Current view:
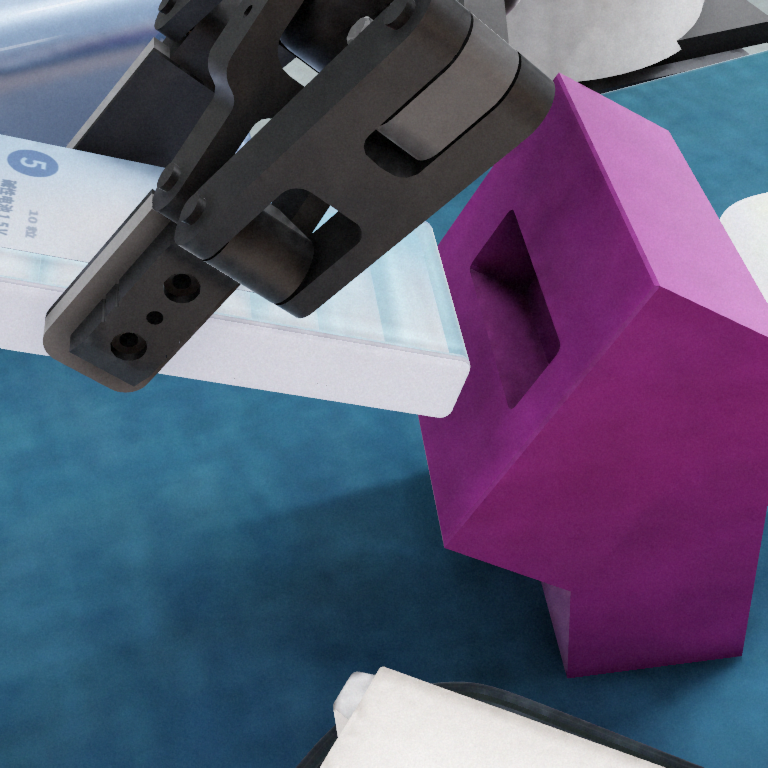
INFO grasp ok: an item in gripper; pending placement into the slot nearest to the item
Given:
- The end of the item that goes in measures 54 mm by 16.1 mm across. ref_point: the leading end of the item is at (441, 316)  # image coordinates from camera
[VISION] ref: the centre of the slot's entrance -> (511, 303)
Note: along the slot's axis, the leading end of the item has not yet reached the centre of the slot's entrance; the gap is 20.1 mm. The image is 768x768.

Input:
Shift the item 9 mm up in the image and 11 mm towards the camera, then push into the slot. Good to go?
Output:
Not yet. That move goes the wrong way. Tilt the item's back end 12° up in the image and 5° towards the camera, pivoting on its leading end. Shift the item 9 mm up in the image and 11 mm away from the camera. Then push it straight in.
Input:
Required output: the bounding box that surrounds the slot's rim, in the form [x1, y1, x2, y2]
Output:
[468, 206, 562, 413]
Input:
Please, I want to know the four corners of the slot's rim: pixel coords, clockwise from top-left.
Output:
(512, 206), (562, 348), (510, 413), (468, 266)
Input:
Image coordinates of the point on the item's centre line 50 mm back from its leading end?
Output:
(221, 273)
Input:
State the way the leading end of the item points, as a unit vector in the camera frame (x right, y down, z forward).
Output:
[0.94, 0.16, 0.29]
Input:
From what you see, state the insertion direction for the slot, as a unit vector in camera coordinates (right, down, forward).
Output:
[0.85, 0.34, 0.39]
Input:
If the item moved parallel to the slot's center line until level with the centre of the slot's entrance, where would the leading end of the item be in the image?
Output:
(515, 347)
